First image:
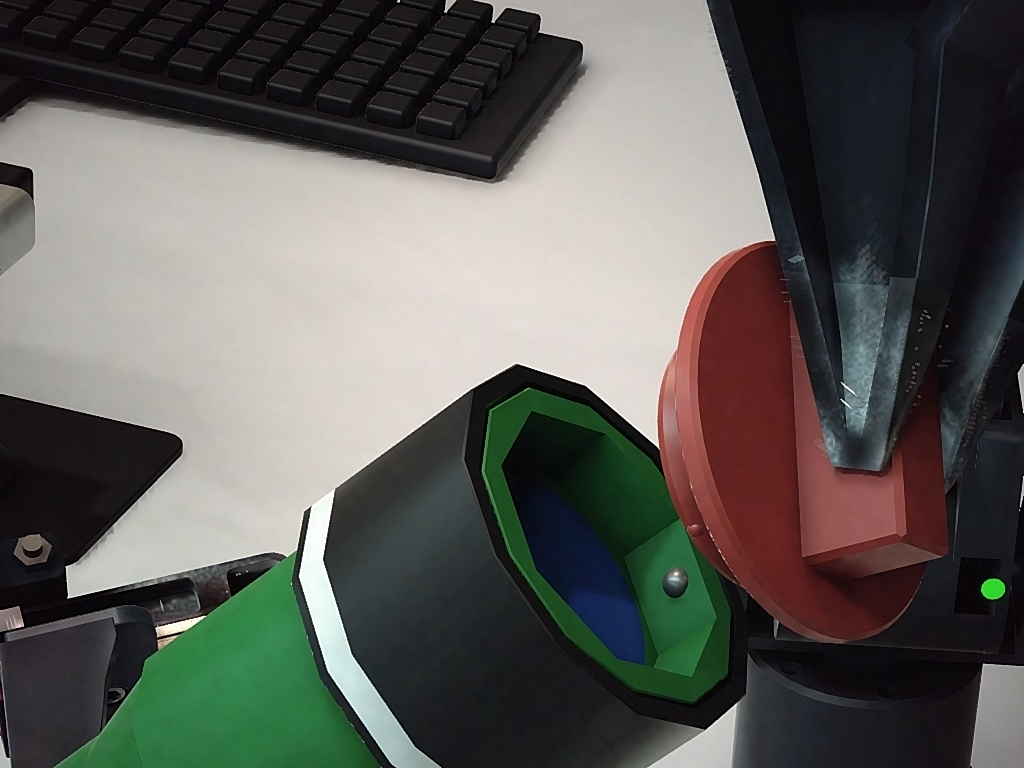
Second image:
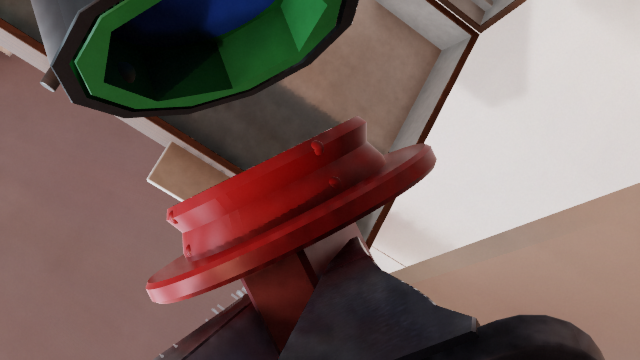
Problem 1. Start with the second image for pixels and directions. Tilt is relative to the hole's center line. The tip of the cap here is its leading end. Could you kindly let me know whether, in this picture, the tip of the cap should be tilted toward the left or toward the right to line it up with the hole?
The tip should be tilted toward the right.
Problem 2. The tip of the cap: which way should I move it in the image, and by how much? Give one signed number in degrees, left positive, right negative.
-6°
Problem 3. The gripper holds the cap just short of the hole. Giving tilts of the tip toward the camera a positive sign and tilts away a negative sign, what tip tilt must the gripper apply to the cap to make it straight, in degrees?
-17°
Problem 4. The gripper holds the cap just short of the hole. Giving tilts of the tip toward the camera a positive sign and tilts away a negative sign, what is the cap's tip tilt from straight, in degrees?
+17°
